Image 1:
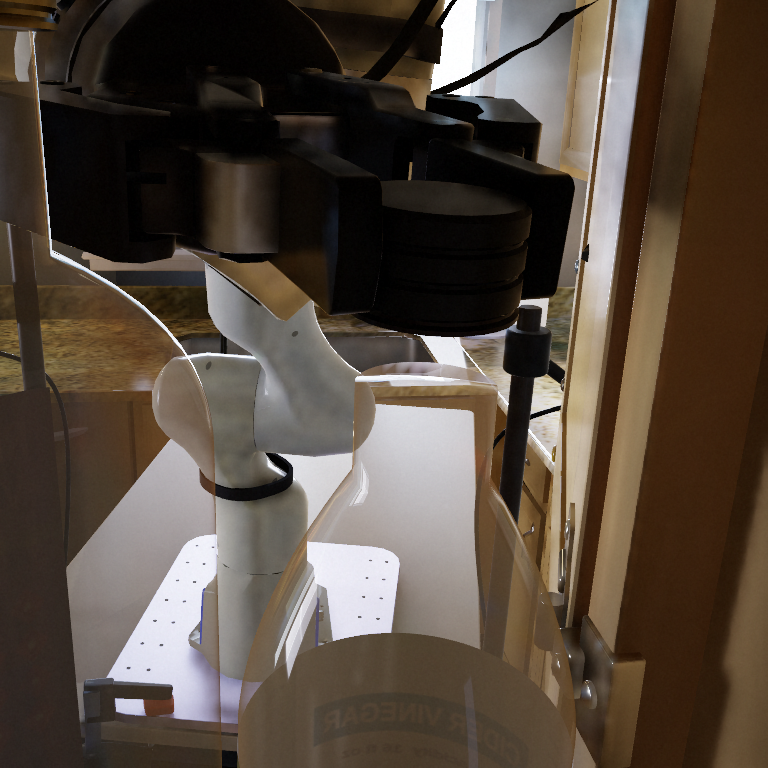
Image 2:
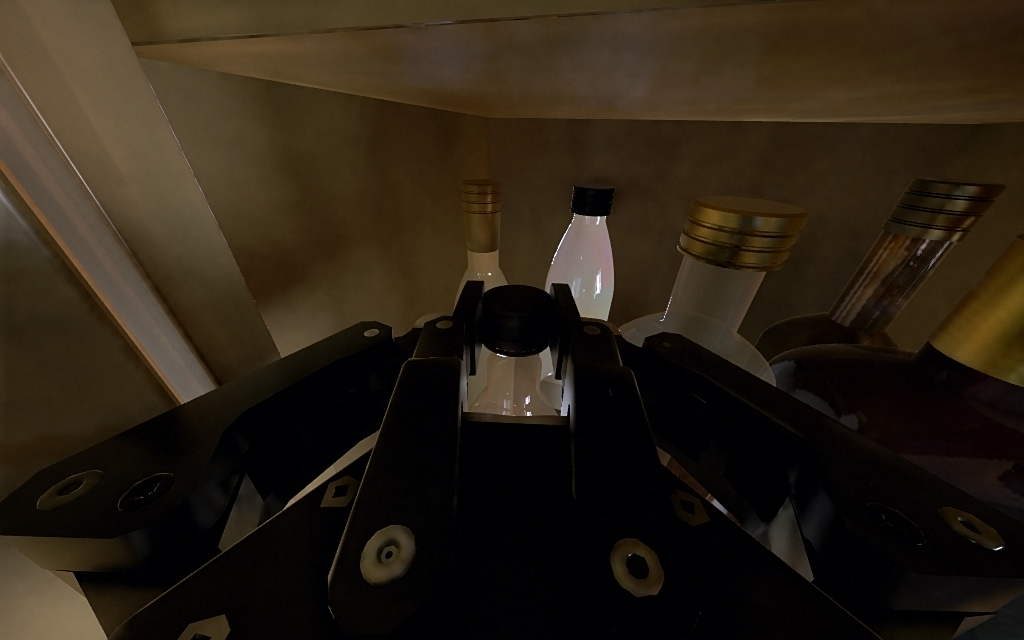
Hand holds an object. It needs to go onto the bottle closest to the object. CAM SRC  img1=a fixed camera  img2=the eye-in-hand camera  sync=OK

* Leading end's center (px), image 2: (515, 337)
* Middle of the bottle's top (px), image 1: (426, 384)
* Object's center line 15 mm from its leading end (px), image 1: (438, 220)
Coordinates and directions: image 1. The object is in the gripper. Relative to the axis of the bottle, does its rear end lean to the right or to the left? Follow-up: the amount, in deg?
Right, 2°
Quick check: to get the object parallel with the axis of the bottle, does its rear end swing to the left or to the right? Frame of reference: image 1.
Left
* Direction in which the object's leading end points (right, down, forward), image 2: [-0.03, 0.88, 0.47]
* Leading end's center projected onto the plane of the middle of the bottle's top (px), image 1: (425, 384)
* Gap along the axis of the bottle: 13.8 mm
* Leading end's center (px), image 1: (430, 307)
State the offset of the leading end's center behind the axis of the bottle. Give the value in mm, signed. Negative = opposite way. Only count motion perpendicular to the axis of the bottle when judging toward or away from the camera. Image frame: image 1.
-0.1
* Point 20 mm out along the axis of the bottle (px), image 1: (433, 271)
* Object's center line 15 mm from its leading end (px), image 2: (516, 305)
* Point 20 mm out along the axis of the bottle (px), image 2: (515, 325)
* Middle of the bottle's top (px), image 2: (514, 362)
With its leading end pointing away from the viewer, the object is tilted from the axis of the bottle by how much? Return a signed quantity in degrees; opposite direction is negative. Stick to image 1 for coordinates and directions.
+3
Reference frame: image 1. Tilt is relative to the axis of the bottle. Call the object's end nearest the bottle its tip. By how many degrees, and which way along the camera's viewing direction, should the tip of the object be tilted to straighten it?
3° toward the camera
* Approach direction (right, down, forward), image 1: [-0.04, 0.94, 0.33]
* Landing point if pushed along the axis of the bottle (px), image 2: (514, 362)
